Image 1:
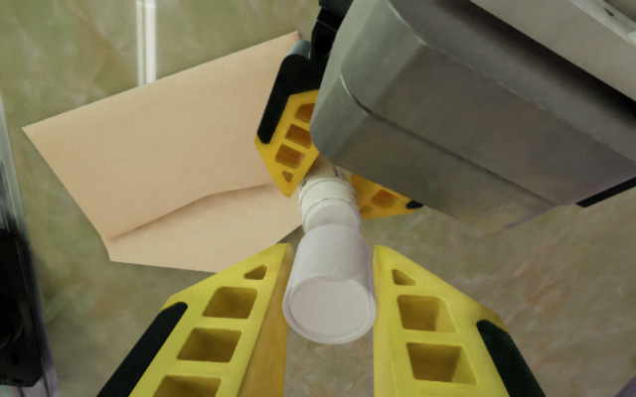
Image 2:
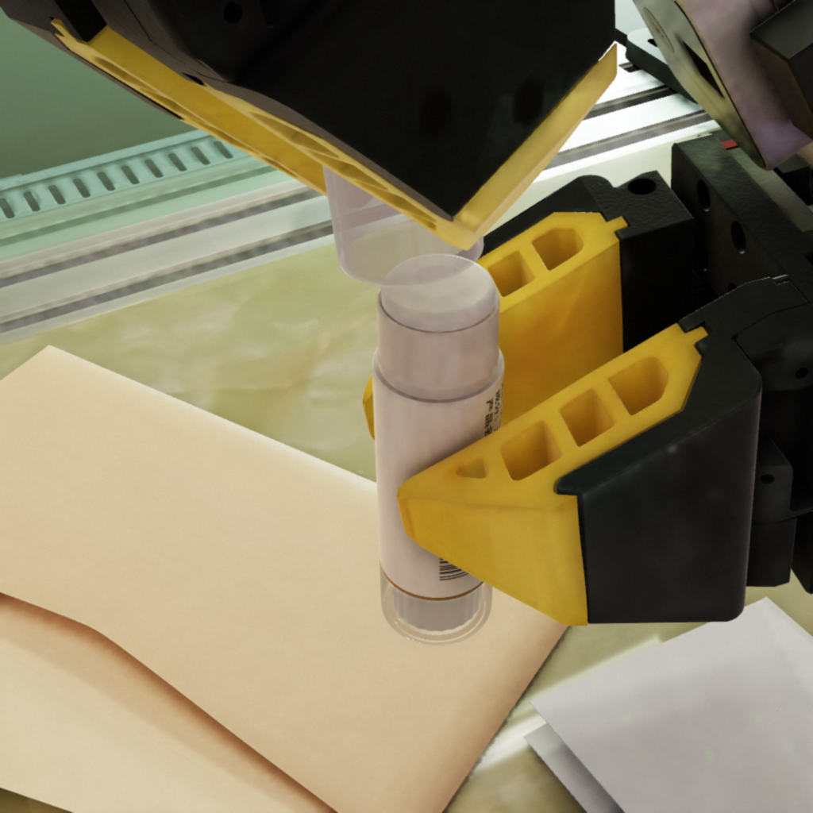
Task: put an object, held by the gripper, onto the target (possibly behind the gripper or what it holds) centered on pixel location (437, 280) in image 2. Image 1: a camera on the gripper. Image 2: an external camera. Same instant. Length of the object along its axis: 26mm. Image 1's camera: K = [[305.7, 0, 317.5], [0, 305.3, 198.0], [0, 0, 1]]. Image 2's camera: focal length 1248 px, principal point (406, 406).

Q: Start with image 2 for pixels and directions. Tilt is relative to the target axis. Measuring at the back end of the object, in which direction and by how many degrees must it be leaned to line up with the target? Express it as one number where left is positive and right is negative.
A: -5°
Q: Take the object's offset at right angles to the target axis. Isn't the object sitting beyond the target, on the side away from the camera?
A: No
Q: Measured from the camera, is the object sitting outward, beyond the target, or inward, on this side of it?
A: Inward
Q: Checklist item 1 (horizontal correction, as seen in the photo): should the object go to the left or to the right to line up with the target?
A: Right
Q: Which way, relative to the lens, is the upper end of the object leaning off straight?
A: Away from the lens
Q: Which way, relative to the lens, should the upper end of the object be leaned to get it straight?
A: Toward the lens
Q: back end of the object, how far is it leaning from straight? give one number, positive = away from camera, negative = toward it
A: +6°
